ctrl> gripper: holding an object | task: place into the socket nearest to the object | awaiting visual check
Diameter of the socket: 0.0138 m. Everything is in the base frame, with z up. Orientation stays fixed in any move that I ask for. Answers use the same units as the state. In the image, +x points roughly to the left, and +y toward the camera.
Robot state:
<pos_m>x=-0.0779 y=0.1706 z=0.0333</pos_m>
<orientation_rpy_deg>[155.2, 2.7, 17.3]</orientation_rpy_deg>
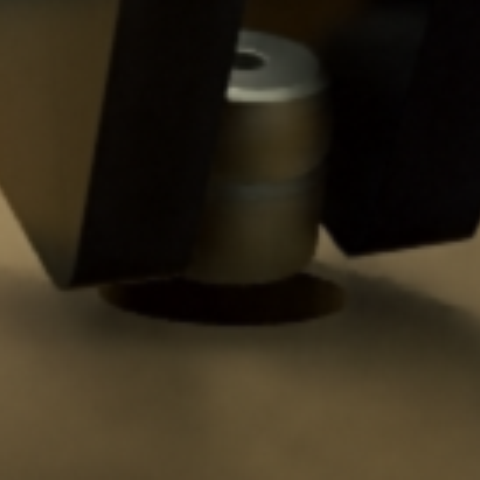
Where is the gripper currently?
x=-0.0779 y=0.1706 z=0.0333
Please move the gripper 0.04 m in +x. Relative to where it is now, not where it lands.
x=0.0400 y=0.0000 z=0.0000
